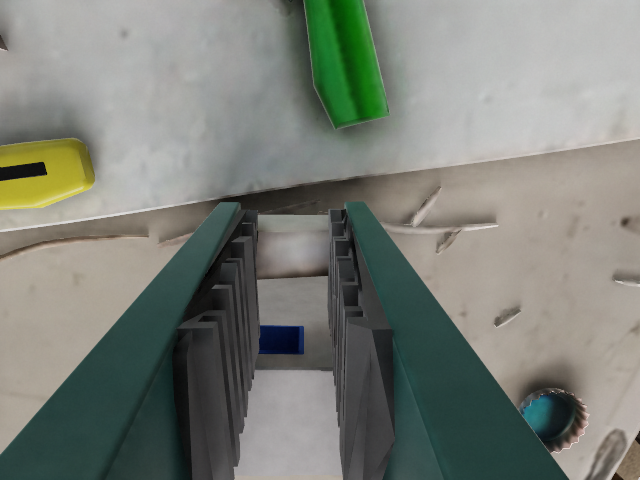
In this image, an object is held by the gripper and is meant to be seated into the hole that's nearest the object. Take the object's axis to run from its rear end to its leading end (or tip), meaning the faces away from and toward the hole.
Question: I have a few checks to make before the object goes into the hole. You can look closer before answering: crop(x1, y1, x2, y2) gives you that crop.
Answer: crop(140, 150, 450, 460)
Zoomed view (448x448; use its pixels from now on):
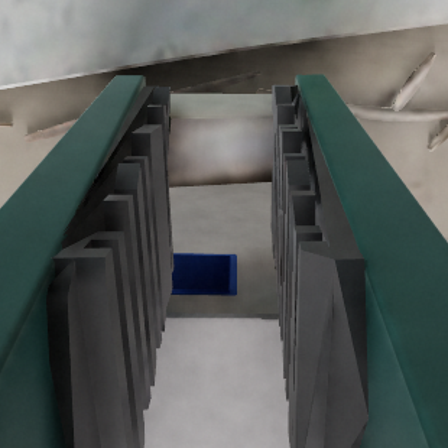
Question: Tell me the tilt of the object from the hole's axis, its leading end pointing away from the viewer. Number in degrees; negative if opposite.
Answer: 8
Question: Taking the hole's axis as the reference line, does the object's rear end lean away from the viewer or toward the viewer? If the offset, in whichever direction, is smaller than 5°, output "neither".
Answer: Toward
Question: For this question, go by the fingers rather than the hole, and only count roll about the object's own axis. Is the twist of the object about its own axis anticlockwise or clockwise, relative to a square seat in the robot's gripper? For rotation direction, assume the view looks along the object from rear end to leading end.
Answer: Anticlockwise
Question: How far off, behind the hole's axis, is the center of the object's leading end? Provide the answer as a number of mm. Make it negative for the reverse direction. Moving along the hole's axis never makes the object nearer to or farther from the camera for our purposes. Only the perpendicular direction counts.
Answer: -1.1
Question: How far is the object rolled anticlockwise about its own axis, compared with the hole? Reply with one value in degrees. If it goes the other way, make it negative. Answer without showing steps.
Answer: 8
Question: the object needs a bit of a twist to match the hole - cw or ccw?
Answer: cw
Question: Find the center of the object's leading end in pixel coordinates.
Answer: (224, 169)
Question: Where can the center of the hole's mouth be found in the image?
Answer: (166, 272)
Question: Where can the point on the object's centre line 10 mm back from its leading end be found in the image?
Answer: (224, 105)
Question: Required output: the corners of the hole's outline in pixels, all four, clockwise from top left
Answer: (110, 253), (230, 255), (230, 293), (91, 291)
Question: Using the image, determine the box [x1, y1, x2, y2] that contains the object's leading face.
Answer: [160, 152, 292, 189]
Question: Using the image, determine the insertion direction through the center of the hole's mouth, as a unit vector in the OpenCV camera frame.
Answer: [-0.04, 0.97, 0.22]
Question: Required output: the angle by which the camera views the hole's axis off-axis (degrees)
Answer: 63
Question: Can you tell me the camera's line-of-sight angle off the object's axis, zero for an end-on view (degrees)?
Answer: 65
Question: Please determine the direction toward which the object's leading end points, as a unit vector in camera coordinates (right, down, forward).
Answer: [-0.03, 0.93, 0.36]
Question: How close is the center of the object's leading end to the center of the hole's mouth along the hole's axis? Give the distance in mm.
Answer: 17.0 mm
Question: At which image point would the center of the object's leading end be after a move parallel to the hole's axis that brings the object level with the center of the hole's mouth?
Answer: (221, 274)
